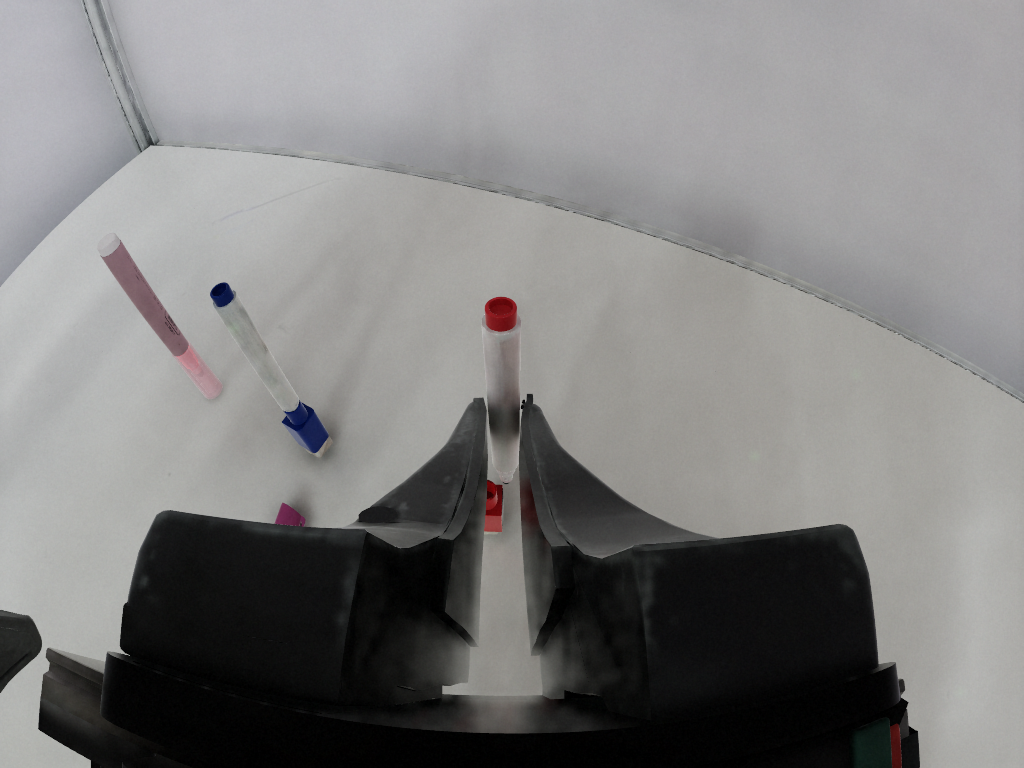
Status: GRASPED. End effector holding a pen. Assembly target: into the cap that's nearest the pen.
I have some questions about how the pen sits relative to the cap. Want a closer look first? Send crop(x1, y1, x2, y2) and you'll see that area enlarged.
crop(450, 420, 550, 520)
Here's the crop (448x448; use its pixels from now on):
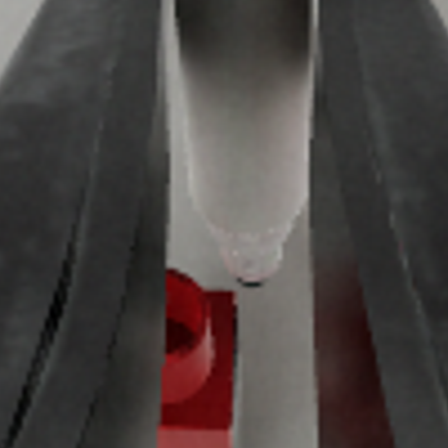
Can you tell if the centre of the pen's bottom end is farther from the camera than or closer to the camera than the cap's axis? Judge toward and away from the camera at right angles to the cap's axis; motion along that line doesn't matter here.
Farther
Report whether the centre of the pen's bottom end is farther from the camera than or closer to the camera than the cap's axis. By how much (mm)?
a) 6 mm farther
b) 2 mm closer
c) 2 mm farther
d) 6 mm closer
c
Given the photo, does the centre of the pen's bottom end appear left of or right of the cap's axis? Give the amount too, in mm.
Right, 8 mm
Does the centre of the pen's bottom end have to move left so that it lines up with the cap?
Yes
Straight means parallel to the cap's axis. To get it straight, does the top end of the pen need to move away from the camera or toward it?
Toward
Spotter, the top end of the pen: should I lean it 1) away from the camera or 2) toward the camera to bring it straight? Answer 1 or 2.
2
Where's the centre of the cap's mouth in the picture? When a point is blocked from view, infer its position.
(155, 313)
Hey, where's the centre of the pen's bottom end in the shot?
(252, 276)
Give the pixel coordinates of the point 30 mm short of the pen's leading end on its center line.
(245, 85)
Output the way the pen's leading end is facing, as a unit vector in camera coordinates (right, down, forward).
[0.01, 0.63, 0.78]
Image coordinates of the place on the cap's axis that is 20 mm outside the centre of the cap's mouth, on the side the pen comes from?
(144, 217)
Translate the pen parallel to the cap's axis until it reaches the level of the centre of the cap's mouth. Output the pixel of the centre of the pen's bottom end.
(252, 282)
